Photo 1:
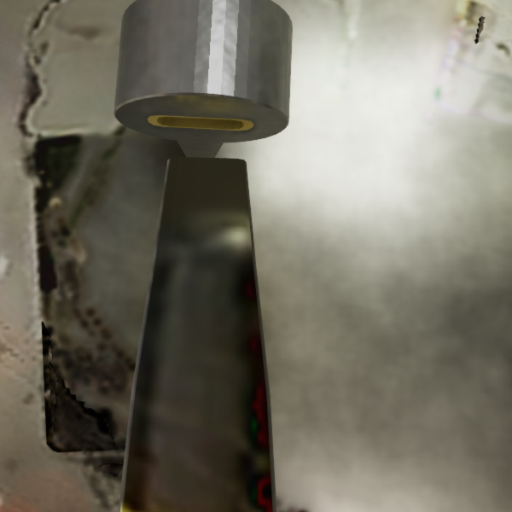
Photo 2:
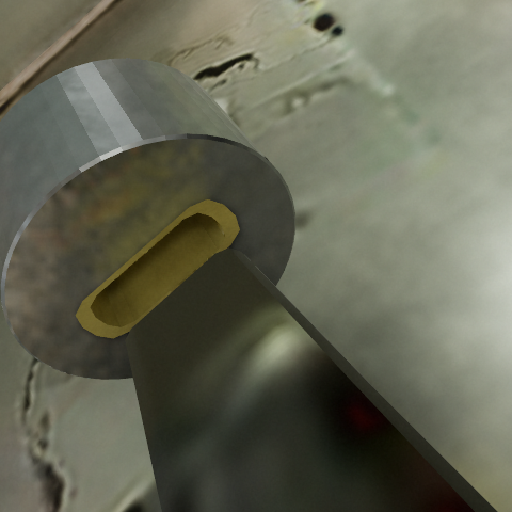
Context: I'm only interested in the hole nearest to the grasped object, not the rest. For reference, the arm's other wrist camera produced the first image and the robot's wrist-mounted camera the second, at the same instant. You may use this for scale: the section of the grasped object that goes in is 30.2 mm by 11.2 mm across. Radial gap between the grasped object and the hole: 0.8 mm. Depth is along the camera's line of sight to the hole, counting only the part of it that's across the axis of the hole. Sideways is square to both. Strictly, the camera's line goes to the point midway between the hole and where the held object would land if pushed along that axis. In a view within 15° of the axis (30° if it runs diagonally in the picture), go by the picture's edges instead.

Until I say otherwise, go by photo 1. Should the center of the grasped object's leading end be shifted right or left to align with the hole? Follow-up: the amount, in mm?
Left, 3.2 mm
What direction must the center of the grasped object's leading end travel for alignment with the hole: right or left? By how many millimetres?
Left, 3.2 mm
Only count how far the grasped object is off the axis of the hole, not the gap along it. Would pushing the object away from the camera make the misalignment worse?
No
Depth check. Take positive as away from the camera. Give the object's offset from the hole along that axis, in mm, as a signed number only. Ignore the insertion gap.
-2.8
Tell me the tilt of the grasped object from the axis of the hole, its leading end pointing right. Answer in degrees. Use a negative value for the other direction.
-1.8
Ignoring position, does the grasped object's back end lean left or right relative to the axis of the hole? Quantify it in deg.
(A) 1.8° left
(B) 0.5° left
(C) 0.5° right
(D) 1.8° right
D
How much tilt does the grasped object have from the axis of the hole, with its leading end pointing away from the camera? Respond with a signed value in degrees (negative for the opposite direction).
8.7
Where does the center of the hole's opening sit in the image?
[200, 123]
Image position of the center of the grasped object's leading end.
[206, 162]
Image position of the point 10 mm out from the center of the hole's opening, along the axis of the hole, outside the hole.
[198, 150]
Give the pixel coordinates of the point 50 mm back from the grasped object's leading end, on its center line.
[202, 307]
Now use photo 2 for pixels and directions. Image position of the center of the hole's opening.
[158, 272]
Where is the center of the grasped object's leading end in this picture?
[189, 306]
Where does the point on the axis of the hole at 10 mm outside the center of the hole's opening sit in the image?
[175, 305]
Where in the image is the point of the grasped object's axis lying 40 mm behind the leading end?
[281, 481]
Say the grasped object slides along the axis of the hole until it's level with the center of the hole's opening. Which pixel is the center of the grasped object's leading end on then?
[162, 255]
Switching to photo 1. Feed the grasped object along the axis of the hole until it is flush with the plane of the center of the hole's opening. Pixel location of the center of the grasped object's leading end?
[209, 121]
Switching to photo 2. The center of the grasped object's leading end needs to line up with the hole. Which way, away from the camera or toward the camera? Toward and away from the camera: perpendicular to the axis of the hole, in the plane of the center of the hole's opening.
Away
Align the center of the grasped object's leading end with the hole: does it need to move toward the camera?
No
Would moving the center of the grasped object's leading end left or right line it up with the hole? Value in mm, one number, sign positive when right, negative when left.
-2.3
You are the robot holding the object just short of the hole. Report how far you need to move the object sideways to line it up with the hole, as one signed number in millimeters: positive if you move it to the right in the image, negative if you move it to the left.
-2.3 mm
